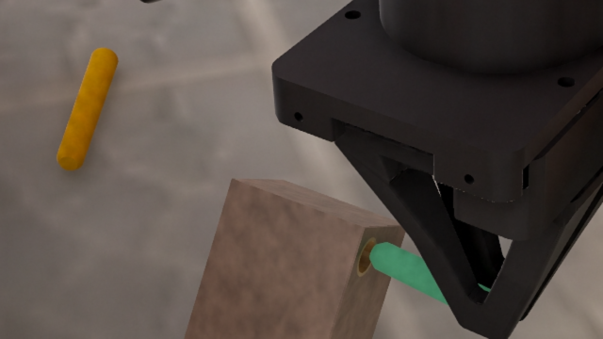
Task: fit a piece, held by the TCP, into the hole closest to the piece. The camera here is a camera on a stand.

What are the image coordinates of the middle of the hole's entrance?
(366, 257)

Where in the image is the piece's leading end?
(374, 252)

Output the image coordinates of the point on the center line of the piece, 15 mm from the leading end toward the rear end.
(418, 273)

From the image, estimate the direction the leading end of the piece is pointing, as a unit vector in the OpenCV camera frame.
[-0.81, -0.37, 0.46]

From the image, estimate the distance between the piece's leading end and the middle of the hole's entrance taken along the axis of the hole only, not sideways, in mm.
1.1

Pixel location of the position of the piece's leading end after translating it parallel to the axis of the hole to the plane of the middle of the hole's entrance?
(371, 250)

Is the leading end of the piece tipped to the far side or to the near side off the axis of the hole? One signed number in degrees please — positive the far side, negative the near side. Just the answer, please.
4

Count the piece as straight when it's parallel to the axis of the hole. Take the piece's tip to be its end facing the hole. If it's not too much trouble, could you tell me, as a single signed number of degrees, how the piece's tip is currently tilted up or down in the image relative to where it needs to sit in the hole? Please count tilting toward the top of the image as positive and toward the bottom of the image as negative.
+5°

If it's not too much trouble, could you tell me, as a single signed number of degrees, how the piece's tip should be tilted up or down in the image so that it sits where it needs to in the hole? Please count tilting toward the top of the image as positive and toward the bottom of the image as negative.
-5°

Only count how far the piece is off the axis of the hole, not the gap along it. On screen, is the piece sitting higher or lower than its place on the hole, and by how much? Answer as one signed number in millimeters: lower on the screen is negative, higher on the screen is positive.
+2.1 mm

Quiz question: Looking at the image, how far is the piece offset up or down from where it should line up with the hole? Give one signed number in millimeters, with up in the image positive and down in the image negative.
+2.1 mm

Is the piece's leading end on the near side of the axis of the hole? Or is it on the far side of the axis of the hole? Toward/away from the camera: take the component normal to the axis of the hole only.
far side
